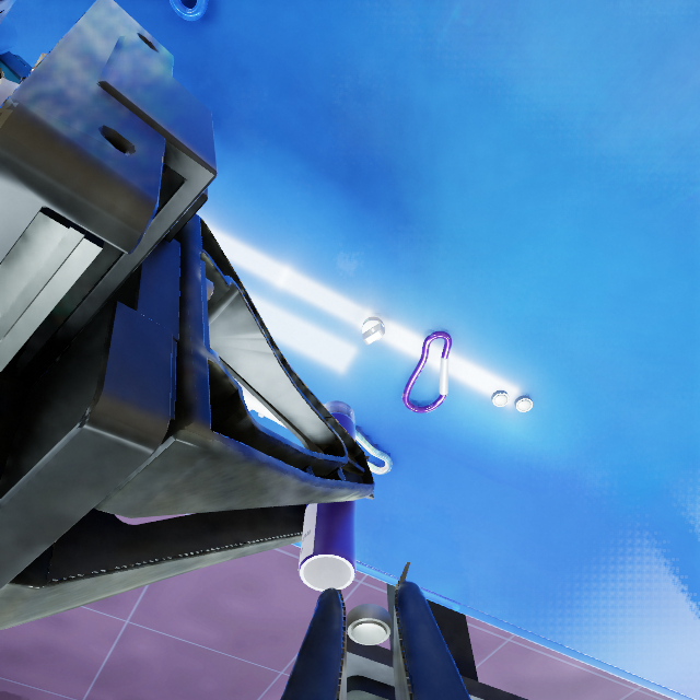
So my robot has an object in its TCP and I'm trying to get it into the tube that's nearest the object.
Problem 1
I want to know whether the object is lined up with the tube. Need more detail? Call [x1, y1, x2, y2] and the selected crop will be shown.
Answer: [250, 480, 460, 690]
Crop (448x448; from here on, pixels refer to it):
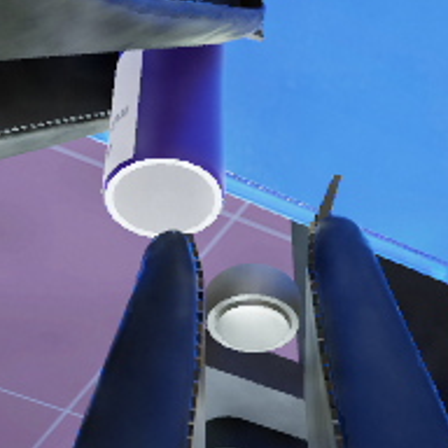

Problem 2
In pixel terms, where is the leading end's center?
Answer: (252, 292)

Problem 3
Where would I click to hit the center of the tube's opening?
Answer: (163, 198)

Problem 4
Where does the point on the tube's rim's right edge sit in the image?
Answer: (215, 200)

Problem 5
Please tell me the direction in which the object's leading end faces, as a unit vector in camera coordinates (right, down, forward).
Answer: [0.02, -0.46, 0.89]

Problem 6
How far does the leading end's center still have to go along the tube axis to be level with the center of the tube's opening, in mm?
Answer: 12.5 mm

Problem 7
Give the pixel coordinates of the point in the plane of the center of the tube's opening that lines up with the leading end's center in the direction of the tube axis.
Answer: (250, 177)

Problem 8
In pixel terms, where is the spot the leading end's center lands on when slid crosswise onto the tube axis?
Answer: (155, 313)

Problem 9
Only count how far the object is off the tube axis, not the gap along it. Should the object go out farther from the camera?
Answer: Yes

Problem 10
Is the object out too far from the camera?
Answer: No

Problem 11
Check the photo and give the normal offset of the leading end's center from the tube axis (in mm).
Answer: 9.7
